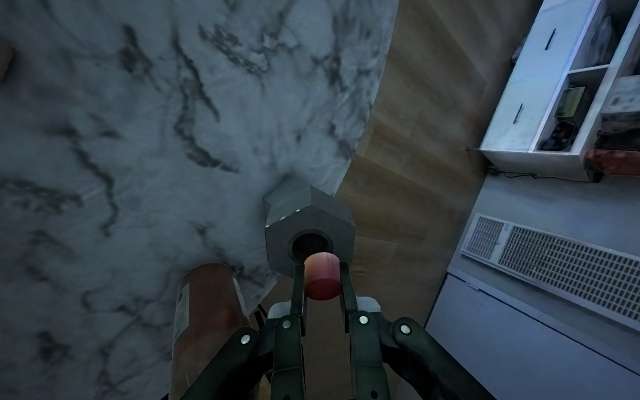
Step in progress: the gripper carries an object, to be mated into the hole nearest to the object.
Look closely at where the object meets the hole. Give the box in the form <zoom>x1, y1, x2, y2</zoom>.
<zoom>280, 200, 380, 300</zoom>
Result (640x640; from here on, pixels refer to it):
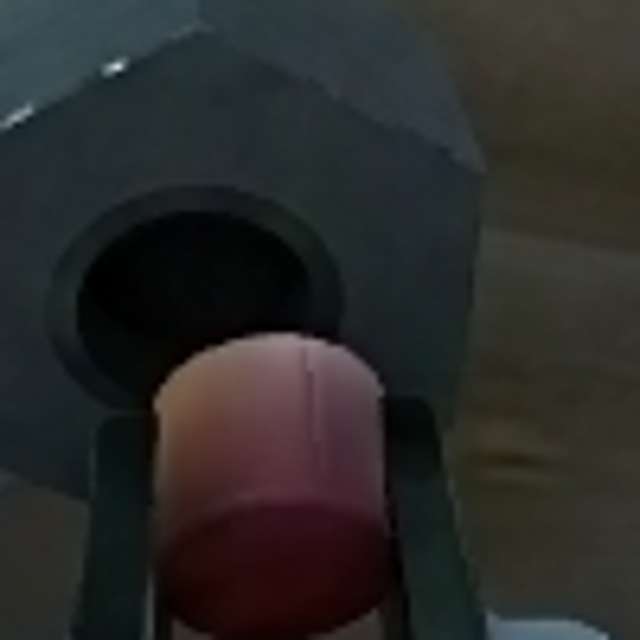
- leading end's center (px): (268, 412)
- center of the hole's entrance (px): (195, 312)
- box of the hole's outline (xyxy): [75, 211, 313, 406]
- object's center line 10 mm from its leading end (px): (274, 493)
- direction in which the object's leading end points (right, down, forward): [-0.06, -0.58, 0.81]
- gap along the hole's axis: 19 mm
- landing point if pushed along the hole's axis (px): (257, 303)
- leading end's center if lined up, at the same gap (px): (199, 421)
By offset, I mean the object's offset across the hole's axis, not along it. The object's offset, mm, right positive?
7 mm
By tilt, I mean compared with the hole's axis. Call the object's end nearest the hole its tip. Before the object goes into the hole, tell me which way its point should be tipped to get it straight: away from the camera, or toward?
Away
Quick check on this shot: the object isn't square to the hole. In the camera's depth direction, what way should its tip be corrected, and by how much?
Away from the camera, 10°
